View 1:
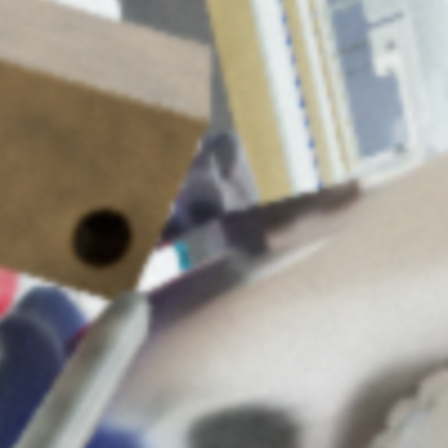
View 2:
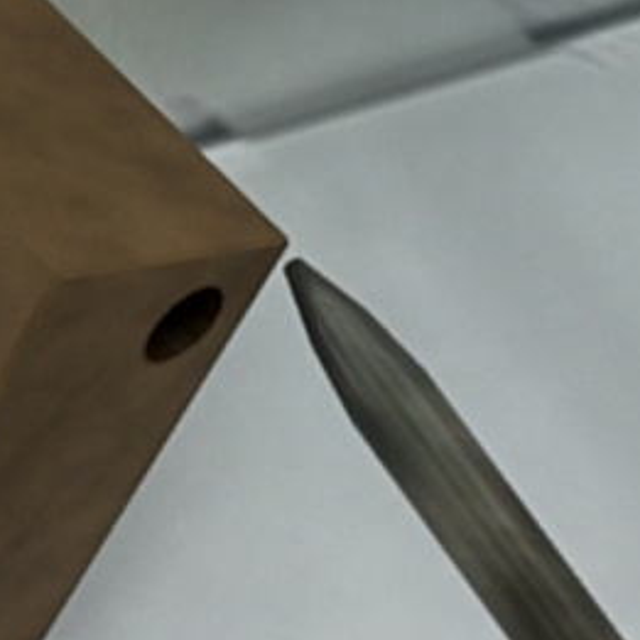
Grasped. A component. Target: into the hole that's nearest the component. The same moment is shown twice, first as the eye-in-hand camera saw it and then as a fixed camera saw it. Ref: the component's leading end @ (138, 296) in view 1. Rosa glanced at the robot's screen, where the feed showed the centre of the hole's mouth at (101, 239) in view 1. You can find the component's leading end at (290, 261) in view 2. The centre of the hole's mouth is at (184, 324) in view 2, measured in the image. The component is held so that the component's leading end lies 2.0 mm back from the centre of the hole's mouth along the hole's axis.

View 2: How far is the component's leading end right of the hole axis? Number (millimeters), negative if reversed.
8.5
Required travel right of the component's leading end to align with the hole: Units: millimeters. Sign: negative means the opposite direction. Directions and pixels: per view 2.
-8.5
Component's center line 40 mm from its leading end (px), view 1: (71, 398)
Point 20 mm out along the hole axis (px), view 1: (93, 296)
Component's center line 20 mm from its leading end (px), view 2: (449, 487)
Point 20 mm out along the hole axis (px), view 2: (372, 518)
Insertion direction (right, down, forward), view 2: [-0.68, -0.67, 0.29]
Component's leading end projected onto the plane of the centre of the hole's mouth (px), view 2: (271, 243)
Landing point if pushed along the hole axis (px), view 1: (139, 290)
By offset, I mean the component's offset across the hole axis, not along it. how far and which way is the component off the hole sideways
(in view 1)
5.4 mm right
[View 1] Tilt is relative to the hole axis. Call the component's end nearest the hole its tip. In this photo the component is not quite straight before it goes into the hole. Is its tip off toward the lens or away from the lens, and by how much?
Away from the lens, 4°
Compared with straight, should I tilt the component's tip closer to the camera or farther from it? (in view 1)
Closer to the camera.
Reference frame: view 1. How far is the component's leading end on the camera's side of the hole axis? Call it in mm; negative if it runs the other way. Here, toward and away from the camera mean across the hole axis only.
-6.5
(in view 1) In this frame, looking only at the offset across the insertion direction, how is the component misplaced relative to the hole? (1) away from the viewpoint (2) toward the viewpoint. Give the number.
1
